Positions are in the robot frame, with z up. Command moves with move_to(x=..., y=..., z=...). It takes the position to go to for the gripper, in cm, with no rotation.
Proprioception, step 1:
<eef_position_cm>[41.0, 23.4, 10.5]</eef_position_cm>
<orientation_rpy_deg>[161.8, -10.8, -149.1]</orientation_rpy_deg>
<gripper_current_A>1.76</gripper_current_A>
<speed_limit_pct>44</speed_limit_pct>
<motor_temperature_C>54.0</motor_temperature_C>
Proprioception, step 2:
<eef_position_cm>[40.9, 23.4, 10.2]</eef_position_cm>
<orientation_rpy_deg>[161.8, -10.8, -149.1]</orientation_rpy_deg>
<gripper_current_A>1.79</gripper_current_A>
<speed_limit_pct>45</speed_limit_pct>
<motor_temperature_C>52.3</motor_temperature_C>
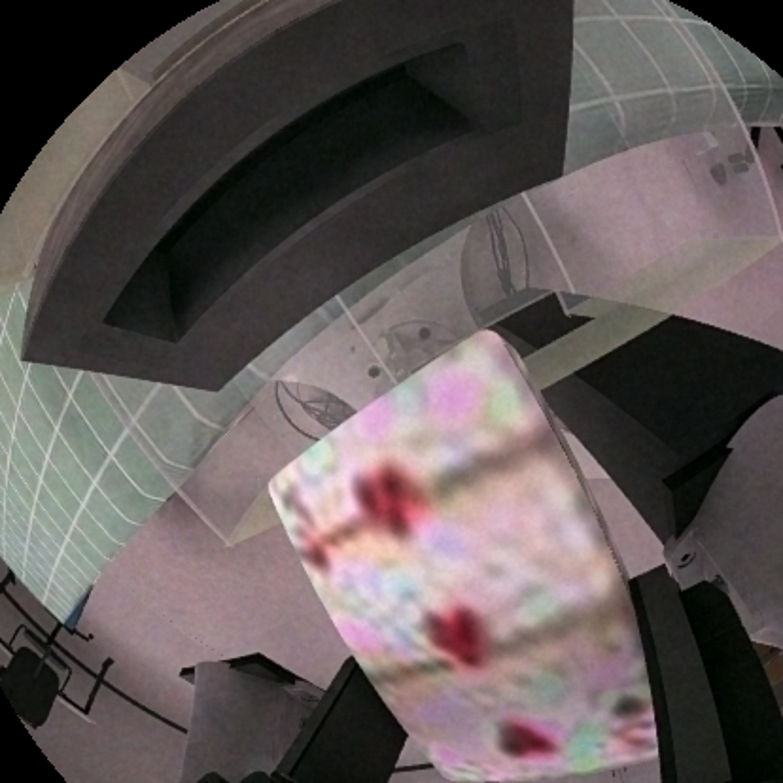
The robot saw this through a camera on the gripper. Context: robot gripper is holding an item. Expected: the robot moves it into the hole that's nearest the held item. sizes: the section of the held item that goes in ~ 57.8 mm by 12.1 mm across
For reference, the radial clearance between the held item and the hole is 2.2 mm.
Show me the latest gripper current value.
1.79 A
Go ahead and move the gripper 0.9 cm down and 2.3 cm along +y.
move_to(x=40.9, y=25.7, z=9.3)
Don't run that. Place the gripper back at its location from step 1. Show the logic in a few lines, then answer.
Now at [40.9, 23.4, 10.2]
Move by [0.1, 0.0, 0.3]
x: 40.9 + 0.1 = 41.0
y: 23.4 + 0.0 = 23.4
z: 10.2 + 0.3 = 10.5
Answer: move_to(x=41.0, y=23.4, z=10.5)
